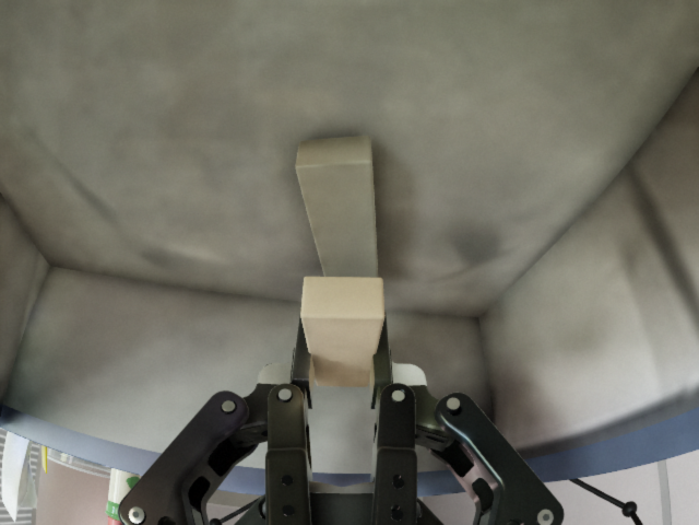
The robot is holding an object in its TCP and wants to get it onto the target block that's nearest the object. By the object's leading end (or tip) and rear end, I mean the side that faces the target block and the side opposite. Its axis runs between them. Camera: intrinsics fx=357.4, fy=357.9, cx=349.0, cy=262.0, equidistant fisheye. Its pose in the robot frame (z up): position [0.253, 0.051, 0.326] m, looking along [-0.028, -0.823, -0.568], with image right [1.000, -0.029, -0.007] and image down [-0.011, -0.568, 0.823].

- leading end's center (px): [342, 327]
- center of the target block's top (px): [344, 237]
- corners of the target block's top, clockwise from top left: [293, 165], [373, 160], [378, 285], [326, 287]
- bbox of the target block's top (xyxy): [293, 160, 378, 287]
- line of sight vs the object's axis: 65°
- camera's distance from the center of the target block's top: 14.0 cm
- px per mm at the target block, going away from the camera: 1.6
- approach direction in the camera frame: [0.01, -0.82, 0.57]
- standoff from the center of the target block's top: 28.2 mm
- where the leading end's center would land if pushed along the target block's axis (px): [343, 268]
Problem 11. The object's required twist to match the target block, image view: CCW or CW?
CCW
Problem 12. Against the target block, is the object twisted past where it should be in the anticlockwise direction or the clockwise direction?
clockwise
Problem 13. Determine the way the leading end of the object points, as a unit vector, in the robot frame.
[0.00, -0.02, -1.00]
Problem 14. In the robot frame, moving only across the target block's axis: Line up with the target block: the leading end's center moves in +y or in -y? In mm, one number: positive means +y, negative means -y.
22.1
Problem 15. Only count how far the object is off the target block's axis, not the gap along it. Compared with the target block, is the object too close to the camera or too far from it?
Too far
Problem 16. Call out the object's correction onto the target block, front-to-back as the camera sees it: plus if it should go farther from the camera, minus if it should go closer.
-22.1 mm
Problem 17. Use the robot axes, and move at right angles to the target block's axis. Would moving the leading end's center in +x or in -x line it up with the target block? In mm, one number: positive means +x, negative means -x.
1.2
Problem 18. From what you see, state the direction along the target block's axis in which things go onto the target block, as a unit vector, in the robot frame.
[0.00, 0.00, -1.00]
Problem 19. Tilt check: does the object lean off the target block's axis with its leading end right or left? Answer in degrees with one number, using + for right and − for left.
0
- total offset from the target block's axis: 22.1 mm
